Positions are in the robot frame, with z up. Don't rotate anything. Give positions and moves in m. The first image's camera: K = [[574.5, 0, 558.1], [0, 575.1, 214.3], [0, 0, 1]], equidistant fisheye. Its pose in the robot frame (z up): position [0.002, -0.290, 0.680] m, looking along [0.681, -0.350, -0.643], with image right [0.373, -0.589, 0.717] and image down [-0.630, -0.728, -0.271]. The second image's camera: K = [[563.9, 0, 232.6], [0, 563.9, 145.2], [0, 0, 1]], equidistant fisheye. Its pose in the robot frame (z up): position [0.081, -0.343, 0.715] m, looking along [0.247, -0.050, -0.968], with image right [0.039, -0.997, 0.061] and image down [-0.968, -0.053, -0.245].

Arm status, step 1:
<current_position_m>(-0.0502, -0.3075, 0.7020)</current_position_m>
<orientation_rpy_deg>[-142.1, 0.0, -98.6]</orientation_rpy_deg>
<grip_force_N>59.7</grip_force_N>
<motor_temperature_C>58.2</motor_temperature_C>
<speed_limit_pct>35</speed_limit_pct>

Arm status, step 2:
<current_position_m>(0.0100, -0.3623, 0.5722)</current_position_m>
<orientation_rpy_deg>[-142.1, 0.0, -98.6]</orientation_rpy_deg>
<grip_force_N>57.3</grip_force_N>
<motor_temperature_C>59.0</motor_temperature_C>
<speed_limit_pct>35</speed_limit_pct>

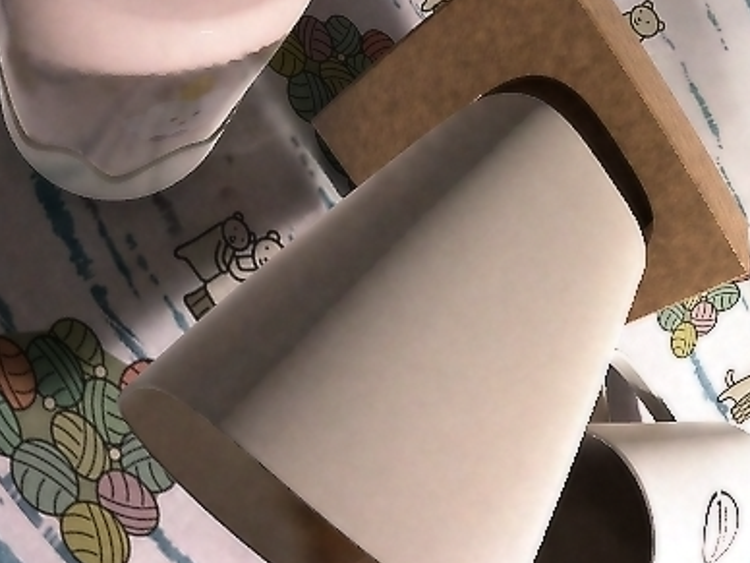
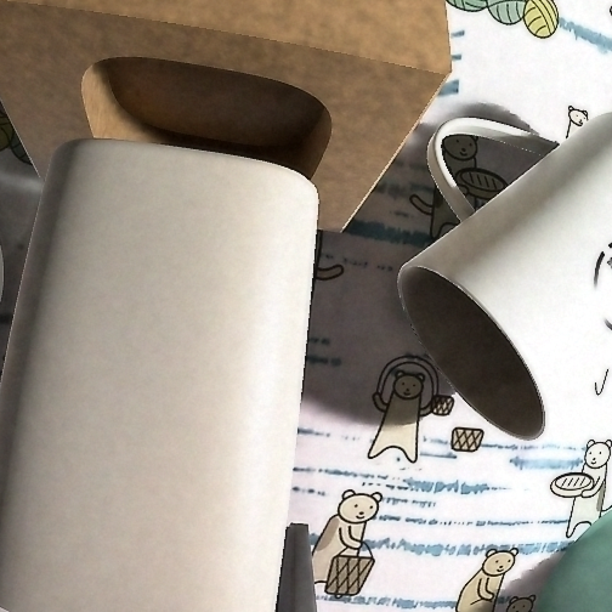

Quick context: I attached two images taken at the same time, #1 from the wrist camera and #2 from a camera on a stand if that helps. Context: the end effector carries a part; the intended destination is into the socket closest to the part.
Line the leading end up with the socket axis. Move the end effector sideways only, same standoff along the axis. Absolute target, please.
(0.0089, -0.3636, 0.5687)
